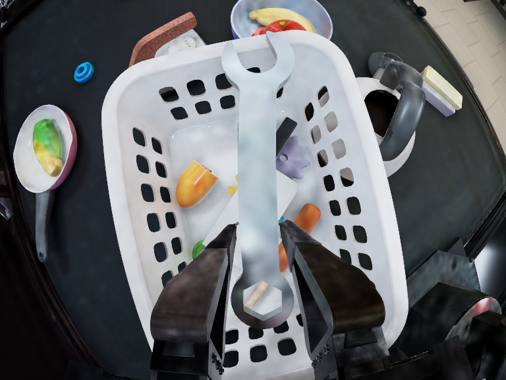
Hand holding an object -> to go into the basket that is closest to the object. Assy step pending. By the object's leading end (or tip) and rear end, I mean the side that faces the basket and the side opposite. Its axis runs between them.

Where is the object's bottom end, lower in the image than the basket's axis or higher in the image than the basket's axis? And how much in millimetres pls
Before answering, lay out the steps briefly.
Leading end at (264, 174), basket at (257, 216)
Gap along the axis ≈ 19.0 mm
Pushed straight in, it lands at (262, 178)
Its miss has a component of 37.3 px up in the image
Scale that way ≈ 1.52 px/mm
Offset = 37.3 / 1.52 = 24.5 mm
Answer: Higher, 24.5 mm
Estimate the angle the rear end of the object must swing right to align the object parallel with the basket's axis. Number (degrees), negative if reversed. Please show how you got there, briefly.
Leading end at (264, 174)
10 mm back along its center line: (264, 172)
If it were straight, that would be at (265, 171)
The difference has a component of 1.1 px left
At about 1.83 px/mm, that's 1.1 / 1.83 = 0.6 mm
Its rear end leans asin(0.6 / 10) = 3° that way, so its leading end points right
Answer: 3
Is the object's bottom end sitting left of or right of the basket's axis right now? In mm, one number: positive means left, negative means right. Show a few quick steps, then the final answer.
Leading end at (264, 174), basket at (257, 216)
Gap along the axis ≈ 19.0 mm
Pushed straight in, it lands at (262, 178)
Its miss has a component of 5.0 px right
Scale that way ≈ 1.52 px/mm
Offset = 5.0 / 1.52 = 3.3 mm
Answer: -3.3
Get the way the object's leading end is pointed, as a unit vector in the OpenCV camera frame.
[0.03, 0.02, 1.00]
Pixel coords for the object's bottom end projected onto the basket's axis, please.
(258, 216)
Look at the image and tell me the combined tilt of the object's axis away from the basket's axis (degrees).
5°
